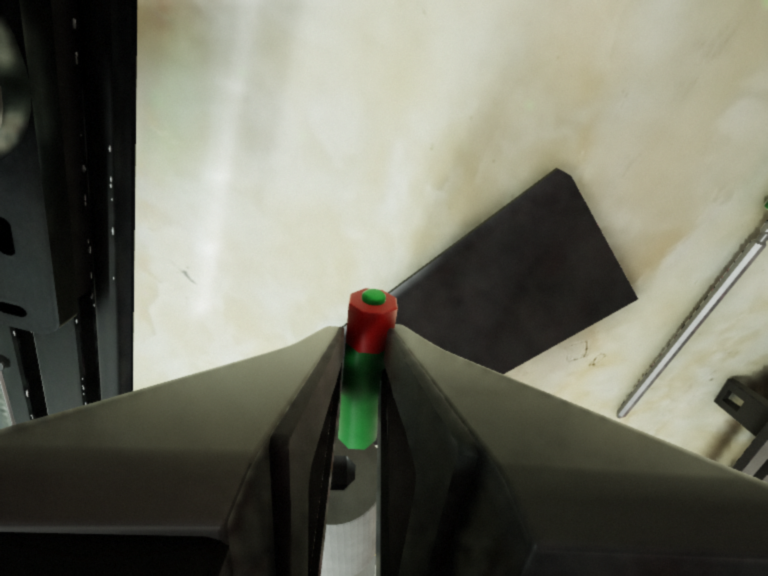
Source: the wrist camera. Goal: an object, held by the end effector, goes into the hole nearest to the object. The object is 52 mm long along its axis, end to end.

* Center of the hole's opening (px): (337, 472)
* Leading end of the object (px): (357, 433)
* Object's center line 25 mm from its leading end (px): (364, 375)
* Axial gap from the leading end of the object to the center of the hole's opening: 27.3 mm
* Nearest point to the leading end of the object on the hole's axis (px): (335, 423)
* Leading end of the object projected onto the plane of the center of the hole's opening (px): (357, 481)
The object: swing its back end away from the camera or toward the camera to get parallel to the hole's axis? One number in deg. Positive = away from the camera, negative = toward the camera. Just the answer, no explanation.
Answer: -1
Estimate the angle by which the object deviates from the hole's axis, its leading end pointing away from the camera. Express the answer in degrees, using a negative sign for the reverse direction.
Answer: -1
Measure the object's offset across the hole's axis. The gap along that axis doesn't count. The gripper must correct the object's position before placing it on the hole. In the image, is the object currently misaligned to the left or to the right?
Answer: To the right
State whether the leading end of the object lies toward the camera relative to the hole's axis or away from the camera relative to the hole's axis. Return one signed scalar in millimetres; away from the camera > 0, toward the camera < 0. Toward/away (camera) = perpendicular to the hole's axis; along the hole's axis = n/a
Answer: -4.3
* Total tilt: 5°
